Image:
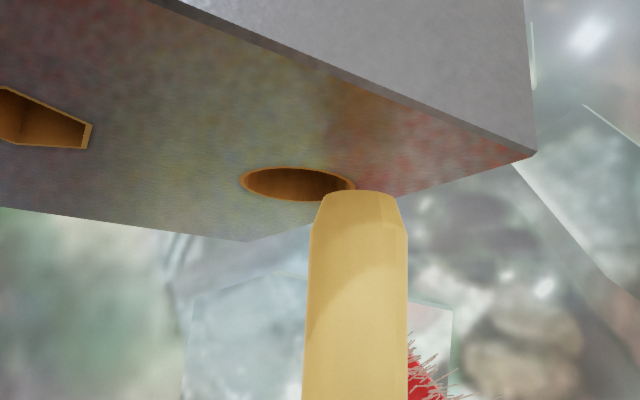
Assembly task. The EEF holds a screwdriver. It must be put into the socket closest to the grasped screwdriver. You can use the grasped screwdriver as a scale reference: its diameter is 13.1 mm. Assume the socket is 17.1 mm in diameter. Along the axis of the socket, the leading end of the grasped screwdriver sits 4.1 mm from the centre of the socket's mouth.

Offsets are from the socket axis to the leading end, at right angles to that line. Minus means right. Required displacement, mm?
9 mm
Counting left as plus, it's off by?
-9 mm
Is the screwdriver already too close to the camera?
Yes
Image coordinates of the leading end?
(359, 199)
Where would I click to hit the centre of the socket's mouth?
(297, 186)
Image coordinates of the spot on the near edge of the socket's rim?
(294, 168)
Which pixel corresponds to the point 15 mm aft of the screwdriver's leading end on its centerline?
(356, 311)
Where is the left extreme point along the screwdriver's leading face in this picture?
(319, 198)
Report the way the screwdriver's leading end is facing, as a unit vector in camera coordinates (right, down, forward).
[0.05, -0.96, 0.26]
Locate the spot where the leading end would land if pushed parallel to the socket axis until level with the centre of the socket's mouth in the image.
(359, 172)
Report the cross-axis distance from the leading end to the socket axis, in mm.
12
